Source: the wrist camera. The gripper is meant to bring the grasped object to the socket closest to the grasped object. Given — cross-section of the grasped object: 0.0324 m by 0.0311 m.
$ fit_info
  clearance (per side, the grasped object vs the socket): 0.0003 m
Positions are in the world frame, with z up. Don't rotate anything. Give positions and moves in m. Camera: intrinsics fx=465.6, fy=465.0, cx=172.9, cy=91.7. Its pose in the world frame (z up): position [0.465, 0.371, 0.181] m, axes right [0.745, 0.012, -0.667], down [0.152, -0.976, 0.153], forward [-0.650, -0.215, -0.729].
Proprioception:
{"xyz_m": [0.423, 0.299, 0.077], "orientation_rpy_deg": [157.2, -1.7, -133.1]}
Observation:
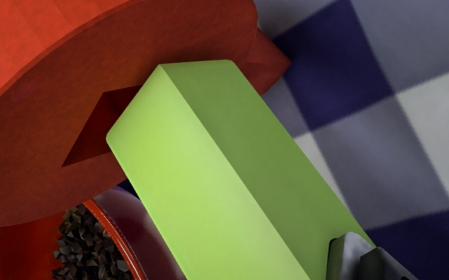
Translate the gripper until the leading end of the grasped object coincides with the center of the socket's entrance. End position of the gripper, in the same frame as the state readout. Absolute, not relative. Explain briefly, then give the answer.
Now at [0.423, 0.299, 0.077]
Move by [-0.008, -0.008, 0.010]
x: 0.423 - 0.008 = 0.415
y: 0.299 - 0.008 = 0.291
z: 0.077 + 0.010 = 0.087
Final answer: [0.415, 0.291, 0.087]
